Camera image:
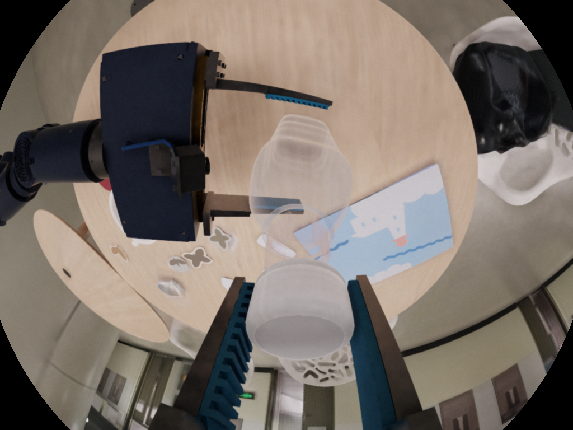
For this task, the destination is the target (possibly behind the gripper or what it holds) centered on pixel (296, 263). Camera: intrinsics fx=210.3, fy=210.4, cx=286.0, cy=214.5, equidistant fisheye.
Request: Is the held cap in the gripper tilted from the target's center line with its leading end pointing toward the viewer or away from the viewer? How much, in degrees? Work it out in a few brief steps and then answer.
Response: Leading end at (300, 289)
20 mm back along its center line: (299, 336)
If it were straight, that would be at (298, 340)
The difference has a component of 3.4 px toward the viewer
At about 1.23 px/mm, that's 3.4 / 1.23 = 2.8 mm
Its rear end leans asin(2.8 / 20) = 8° that way, so its leading end points away from the viewer
Final answer: 8° away
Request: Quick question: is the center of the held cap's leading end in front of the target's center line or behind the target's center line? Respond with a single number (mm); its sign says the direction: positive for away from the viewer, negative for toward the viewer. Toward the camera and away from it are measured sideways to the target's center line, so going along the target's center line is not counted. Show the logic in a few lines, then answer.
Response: Leading end at (300, 289), target at (296, 263)
Gap along the axis ≈ 11.7 mm
Pushed straight on, it lands at (301, 266)
Its miss has a component of 2.6 px away from the viewer
Scale that way ≈ 1.69 px/mm
Offset = 2.6 / 1.69 = 1.5 mm
Final answer: 1.5
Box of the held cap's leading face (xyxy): [257, 255, 344, 315]
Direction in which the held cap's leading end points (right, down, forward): [0.06, -0.43, 0.90]
